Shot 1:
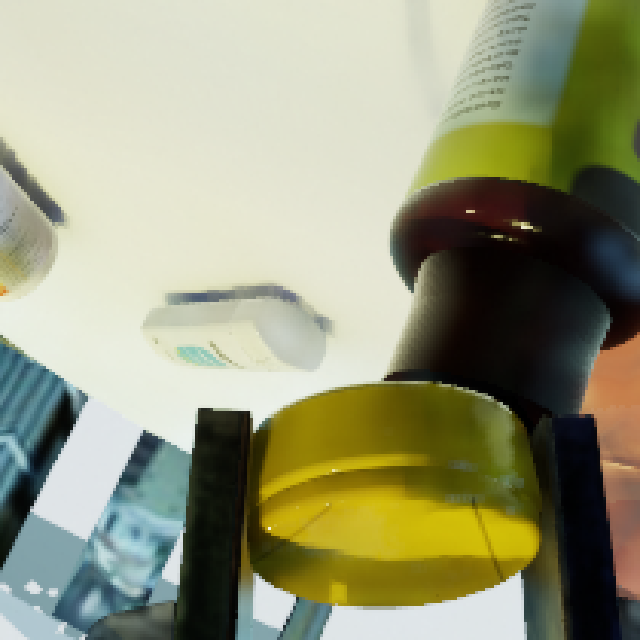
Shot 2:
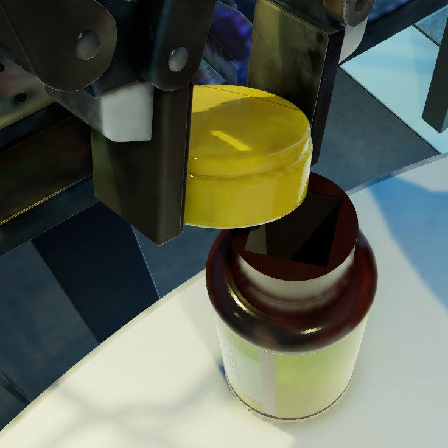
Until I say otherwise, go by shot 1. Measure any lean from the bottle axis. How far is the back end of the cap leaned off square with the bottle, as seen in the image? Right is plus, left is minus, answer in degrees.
21°
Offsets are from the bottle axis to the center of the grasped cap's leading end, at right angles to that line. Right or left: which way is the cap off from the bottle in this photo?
It's off to the left.
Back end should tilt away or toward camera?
away
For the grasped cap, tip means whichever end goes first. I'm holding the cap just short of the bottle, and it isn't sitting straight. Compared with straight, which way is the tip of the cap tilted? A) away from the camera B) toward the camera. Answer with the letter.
A
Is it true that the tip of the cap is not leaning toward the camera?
Yes
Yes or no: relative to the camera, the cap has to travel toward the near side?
No
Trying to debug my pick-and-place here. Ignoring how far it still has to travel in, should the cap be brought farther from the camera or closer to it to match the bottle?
Farther
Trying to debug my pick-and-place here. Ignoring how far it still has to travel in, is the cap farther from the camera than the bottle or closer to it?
Closer
